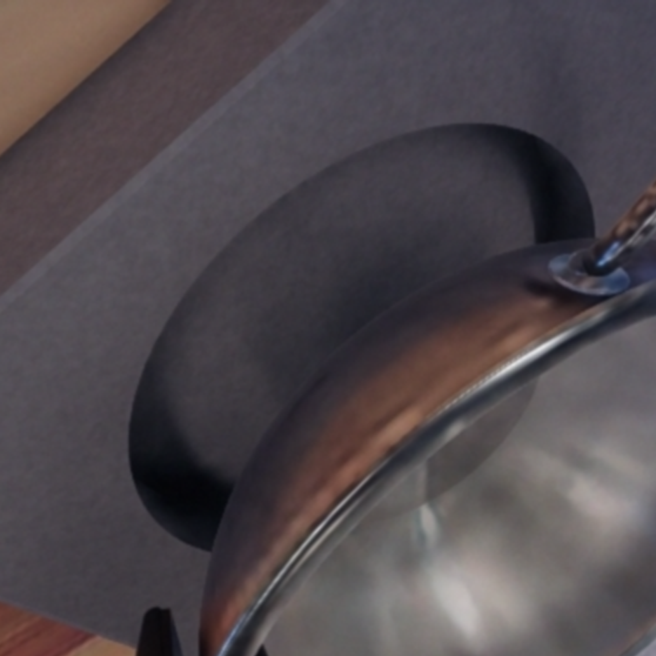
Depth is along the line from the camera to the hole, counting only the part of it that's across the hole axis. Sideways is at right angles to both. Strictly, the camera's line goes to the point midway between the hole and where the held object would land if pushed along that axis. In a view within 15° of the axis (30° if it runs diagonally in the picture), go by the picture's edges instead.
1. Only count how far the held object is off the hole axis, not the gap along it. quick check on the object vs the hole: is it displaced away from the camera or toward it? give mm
toward the camera, 3.9 mm
